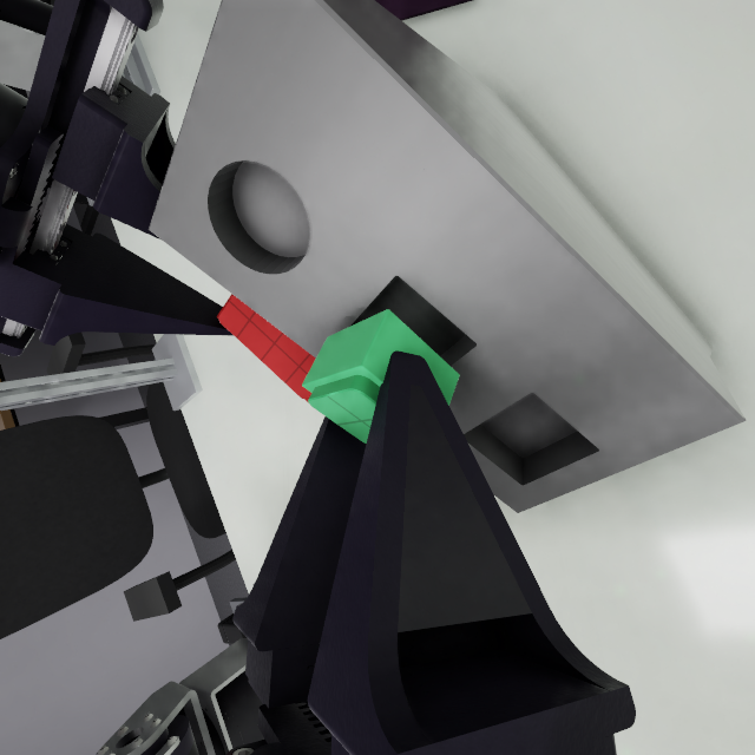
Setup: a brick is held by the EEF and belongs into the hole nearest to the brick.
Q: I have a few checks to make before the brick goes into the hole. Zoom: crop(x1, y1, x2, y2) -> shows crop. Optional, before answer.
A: crop(240, 230, 500, 490)
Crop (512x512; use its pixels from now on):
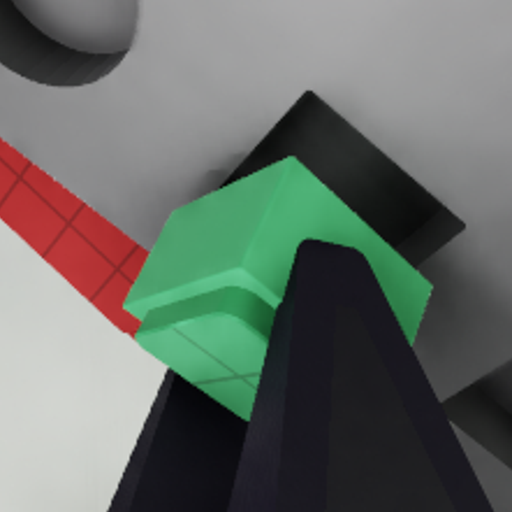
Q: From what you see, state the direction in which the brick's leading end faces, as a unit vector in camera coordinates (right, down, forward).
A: [0.36, -0.81, 0.47]
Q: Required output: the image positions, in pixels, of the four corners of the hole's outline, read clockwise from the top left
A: (308, 87), (468, 226), (336, 330), (193, 216)
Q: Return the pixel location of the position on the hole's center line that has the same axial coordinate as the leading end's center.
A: (309, 256)
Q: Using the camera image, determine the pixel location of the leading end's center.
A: (297, 247)
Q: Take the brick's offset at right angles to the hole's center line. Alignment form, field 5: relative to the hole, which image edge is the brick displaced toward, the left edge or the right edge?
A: Left edge
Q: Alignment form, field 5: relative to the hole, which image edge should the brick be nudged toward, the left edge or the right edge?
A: Right edge
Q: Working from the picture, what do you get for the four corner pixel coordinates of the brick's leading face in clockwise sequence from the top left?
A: (170, 211), (292, 154), (434, 286), (301, 316)
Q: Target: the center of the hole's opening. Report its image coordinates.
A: (323, 221)
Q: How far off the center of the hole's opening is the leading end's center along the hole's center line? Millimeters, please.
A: 10.4 mm
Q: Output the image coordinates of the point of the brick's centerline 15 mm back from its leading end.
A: (263, 325)
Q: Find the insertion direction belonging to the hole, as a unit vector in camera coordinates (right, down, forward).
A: [0.27, -0.60, 0.75]
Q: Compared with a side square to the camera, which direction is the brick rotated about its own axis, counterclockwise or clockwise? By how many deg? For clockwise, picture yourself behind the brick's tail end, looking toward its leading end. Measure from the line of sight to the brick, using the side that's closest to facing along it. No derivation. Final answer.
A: 30 deg clockwise
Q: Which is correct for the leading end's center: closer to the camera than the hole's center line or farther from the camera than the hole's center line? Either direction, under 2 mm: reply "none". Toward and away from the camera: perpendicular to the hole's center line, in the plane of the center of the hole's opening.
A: none
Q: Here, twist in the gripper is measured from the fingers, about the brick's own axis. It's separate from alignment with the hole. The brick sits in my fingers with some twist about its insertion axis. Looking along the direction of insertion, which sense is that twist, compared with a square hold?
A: Clockwise
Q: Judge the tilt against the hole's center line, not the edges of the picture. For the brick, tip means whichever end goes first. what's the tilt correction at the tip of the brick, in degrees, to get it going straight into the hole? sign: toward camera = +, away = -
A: -21°
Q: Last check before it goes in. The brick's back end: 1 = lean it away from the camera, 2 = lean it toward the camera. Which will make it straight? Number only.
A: 2
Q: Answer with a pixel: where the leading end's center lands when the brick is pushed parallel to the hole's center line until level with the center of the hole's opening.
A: (312, 212)
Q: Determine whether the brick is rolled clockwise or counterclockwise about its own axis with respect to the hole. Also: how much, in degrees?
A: 11 deg clockwise
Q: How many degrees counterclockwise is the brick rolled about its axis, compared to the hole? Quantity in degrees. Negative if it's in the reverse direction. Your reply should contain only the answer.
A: -11
